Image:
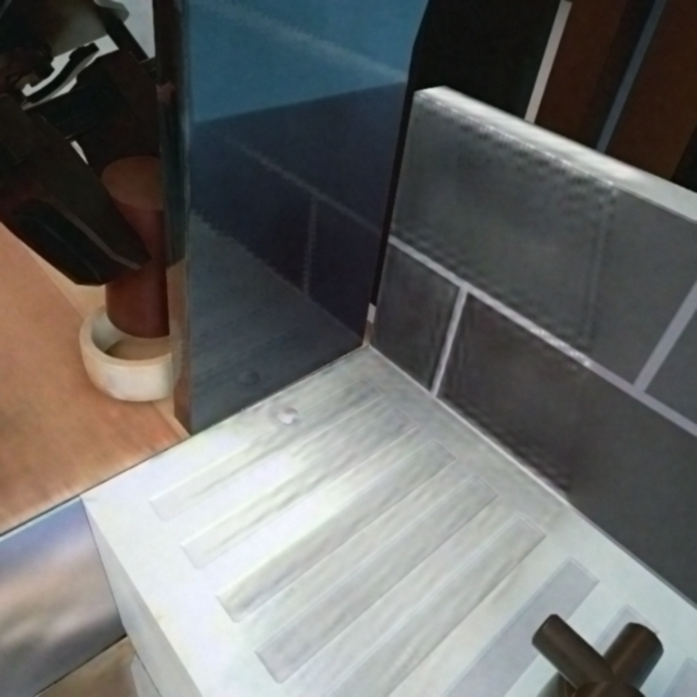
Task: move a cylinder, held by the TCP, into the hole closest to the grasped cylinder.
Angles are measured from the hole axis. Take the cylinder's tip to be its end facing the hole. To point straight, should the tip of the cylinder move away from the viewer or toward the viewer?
toward
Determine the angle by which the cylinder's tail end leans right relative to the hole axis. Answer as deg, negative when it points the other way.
7
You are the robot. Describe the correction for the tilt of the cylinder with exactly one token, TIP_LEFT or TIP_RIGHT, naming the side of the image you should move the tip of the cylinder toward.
TIP_RIGHT
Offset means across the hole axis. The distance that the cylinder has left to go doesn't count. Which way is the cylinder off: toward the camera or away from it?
Away from the camera, 1.7 mm.
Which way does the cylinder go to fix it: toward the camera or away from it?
Toward the camera, 1.7 mm.
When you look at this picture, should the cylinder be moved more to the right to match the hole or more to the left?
left
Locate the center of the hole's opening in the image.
(142,327)
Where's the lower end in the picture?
(148,310)
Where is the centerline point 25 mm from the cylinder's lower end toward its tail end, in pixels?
(150,253)
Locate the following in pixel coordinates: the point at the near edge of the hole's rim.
(146,359)
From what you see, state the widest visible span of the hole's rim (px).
100
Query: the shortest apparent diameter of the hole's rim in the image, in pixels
60
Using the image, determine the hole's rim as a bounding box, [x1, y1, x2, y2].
[91, 299, 191, 359]
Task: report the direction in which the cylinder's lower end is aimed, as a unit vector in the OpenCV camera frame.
[-0.27, 0.67, 0.69]
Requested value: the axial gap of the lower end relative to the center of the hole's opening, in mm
5.9
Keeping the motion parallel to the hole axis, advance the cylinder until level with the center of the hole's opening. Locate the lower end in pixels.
(150,323)
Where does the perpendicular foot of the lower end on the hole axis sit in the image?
(140,314)
